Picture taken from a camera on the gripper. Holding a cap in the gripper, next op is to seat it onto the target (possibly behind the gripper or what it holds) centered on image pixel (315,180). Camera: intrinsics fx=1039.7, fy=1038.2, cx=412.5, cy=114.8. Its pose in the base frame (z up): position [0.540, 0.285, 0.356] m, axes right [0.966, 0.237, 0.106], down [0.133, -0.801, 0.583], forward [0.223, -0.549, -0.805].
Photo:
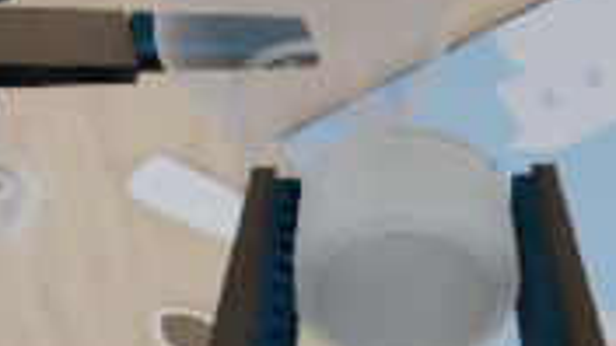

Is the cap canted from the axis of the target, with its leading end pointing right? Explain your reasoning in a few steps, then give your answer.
Leading end at (403, 202)
20 mm back along its center line: (404, 291)
If it were straight, that would be at (417, 294)
The difference has a component of 12.8 px left
At about 7.04 px/mm, that's 12.8 / 7.04 = 1.8 mm
Its back end leans asin(1.8 / 20) = 5° that way, so its leading end points right
=> yes
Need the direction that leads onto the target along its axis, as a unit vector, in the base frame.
[0.00, 0.00, -1.00]
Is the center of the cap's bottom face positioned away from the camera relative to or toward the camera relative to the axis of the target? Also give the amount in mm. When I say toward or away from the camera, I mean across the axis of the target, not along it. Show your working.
Leading end at (403, 202), target at (315, 180)
Gap along the axis ≈ 12.6 mm
Pushed straight on, it lands at (396, 153)
Its miss has a component of 18.2 px toward the camera
Scale that way ≈ 4.64 px/mm
Offset = 18.2 / 4.64 = 3.9 mm
=> 3.9 mm toward
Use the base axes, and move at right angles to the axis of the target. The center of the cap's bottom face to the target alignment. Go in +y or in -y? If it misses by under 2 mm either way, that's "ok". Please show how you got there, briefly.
Move right ≈ -14.0 mm, along [0.96, 0.28, 0.00]
Move away from the camera ≈ 3.9 mm, along [0.28, -0.96, 0.00]
y: -14.0 × 0.28 + 3.9 × -0.96 = -7.7 mm
=> -y
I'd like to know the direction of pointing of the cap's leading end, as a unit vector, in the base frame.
[0.10, 0.00, -1.00]
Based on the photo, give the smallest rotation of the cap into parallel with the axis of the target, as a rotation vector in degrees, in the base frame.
[0, 6, 0]
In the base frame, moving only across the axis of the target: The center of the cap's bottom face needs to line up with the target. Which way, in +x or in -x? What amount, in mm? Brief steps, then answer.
Move right ≈ -14.0 mm, along [0.96, 0.28, 0.00]
Move away from the camera ≈ 3.9 mm, along [0.28, -0.96, 0.00]
x: -14.0 × 0.96 + 3.9 × 0.28 = -12.3 mm
=> 12.3 mm -x
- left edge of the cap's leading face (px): (303, 207)
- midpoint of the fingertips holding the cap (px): (404, 211)
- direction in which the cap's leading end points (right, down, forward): [-0.01, -0.56, 0.83]
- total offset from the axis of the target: 14.5 mm
